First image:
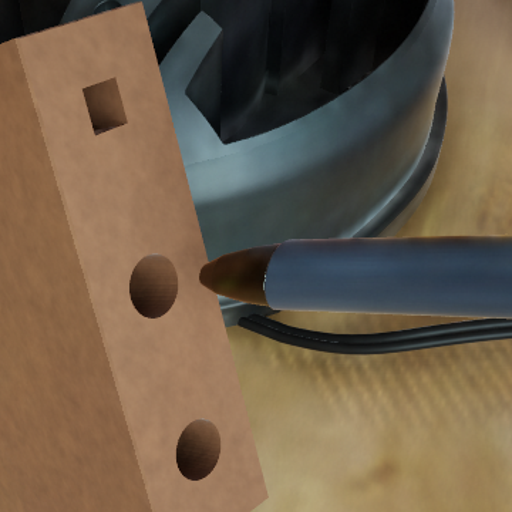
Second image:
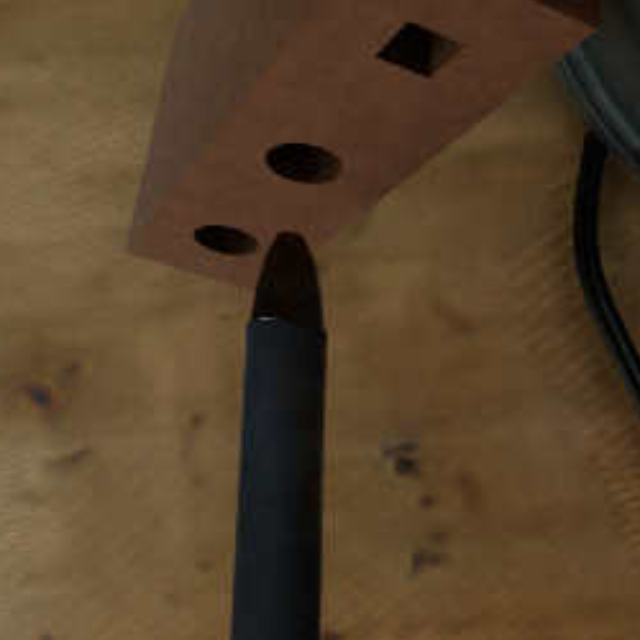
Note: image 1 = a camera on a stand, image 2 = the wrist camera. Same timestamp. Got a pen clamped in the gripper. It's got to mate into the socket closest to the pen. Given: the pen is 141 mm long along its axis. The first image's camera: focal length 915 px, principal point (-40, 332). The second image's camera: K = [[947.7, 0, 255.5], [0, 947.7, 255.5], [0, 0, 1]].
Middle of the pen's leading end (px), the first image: (203, 275)
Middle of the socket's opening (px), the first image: (154, 286)
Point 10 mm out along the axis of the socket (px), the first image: (203, 285)
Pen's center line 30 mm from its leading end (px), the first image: (419, 277)
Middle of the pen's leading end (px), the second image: (290, 232)
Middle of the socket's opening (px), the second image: (304, 164)
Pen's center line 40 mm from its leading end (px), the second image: (277, 562)
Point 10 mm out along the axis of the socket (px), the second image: (294, 229)
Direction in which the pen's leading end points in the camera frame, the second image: [0.05, -0.95, 0.31]
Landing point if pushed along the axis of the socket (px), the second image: (301, 154)
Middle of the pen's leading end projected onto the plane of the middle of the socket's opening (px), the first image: (144, 276)
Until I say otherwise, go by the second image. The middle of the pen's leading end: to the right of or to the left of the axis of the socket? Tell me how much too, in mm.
Left, 0.5 mm
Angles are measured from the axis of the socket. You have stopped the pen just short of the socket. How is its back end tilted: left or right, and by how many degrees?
Right, 5.7°
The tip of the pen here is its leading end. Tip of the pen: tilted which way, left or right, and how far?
5.7° to the left
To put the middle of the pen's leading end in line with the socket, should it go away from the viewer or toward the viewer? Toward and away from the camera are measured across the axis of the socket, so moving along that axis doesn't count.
Away
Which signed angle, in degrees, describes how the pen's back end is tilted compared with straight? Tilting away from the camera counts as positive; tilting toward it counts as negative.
+7.3°
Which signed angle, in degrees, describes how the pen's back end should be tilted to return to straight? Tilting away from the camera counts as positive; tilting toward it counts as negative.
-7.3°
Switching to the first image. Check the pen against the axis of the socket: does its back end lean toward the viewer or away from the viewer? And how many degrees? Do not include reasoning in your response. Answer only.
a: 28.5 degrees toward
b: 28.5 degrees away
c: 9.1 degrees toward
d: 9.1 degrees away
d
